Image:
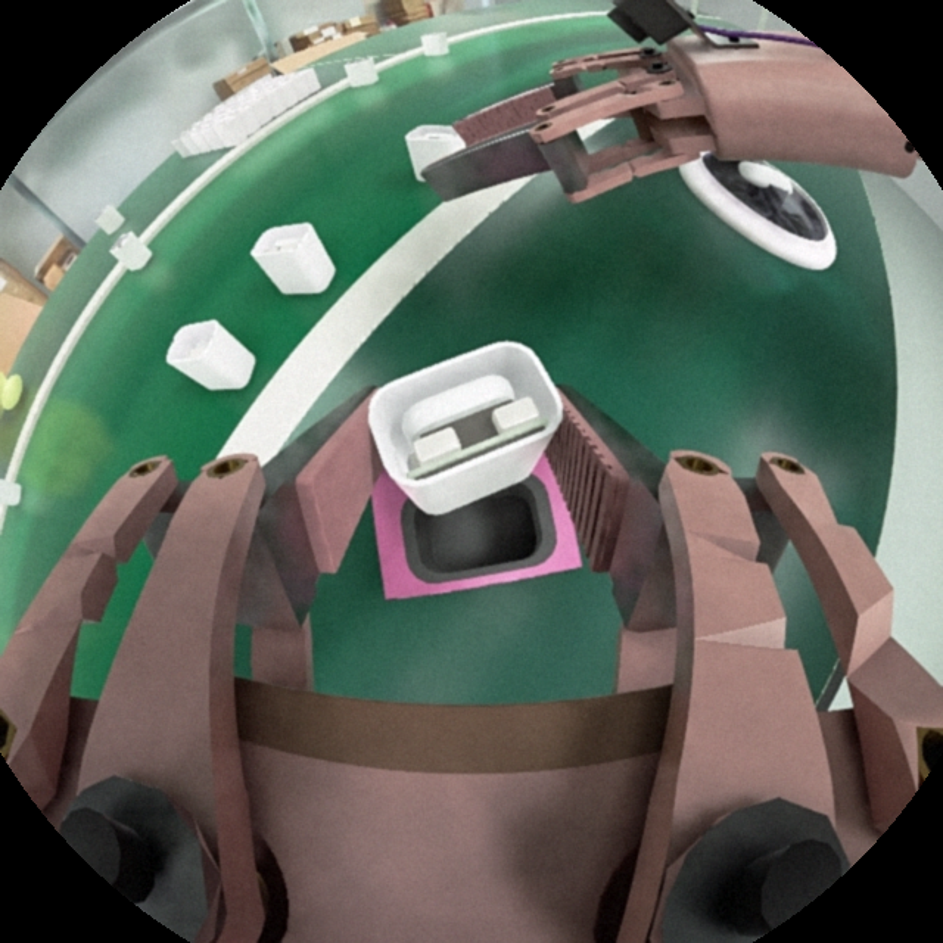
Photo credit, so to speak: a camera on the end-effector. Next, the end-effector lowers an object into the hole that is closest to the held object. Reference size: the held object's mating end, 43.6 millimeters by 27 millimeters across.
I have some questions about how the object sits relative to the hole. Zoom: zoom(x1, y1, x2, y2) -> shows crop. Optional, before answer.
zoom(290, 300, 580, 590)
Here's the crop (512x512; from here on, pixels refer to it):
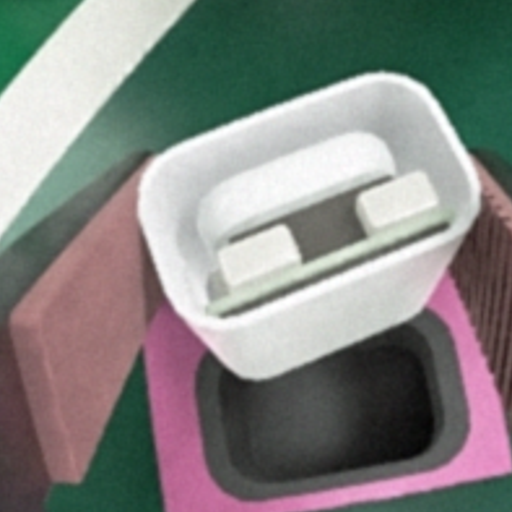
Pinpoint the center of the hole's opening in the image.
(329, 402)
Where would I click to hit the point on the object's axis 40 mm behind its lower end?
(309, 206)
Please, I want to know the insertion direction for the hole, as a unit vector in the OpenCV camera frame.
[0.10, 0.24, 0.97]
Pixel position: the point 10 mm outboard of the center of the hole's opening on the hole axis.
(325, 397)
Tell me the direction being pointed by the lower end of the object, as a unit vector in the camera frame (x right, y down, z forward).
[0.01, 0.26, 0.96]
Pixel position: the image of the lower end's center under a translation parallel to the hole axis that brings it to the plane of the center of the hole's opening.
(319, 303)
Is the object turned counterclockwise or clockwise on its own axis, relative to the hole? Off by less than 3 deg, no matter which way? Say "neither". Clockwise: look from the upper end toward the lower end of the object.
counterclockwise
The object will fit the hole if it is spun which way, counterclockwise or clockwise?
clockwise
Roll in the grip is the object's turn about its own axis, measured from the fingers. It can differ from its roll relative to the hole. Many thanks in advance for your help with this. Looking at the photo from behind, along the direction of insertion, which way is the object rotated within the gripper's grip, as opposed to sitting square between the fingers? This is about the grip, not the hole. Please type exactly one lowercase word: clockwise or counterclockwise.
counterclockwise
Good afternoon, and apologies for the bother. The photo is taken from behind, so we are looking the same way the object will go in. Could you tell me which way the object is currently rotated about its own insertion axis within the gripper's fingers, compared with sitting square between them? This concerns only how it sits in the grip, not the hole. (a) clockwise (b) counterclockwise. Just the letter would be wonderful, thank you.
b
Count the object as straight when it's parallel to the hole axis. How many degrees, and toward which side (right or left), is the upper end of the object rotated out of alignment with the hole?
5° to the right
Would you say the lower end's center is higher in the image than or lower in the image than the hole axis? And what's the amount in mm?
higher, 21.0 mm
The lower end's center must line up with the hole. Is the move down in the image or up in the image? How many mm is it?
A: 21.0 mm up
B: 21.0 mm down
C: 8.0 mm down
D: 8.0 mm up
B
